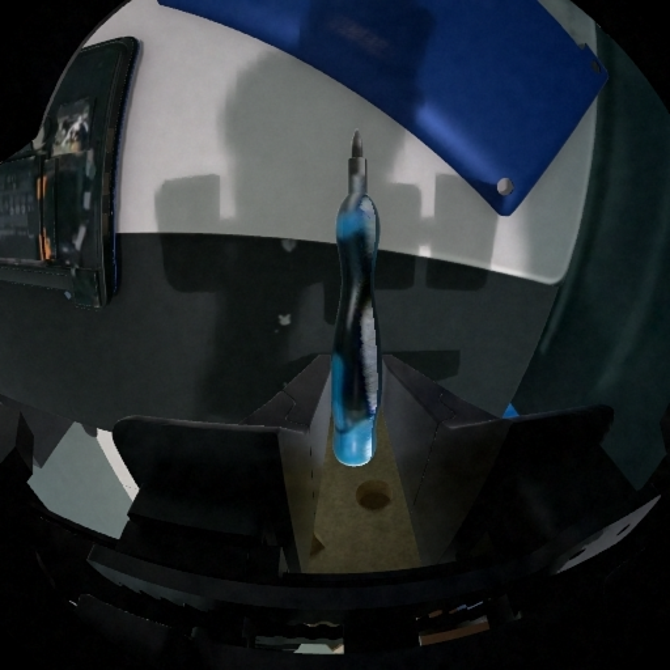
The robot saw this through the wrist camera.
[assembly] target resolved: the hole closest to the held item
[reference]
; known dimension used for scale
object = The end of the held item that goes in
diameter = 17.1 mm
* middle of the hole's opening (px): (373, 494)
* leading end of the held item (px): (353, 457)
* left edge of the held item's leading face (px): (336, 457)
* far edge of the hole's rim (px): (372, 479)
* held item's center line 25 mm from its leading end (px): (355, 404)
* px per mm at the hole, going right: 2.1
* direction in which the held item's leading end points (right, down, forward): [0.00, 0.96, 0.28]
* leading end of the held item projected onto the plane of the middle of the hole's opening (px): (359, 495)
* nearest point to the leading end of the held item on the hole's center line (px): (370, 456)

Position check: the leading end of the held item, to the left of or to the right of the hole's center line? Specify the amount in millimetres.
6.9 mm left

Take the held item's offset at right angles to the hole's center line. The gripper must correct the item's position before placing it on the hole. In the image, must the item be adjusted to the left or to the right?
To the right

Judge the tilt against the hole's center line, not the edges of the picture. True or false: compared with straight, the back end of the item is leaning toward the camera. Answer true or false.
false

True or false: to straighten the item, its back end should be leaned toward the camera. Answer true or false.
true

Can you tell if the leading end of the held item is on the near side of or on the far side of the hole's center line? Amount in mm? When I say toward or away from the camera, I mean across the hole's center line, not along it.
0.5 mm to the far side
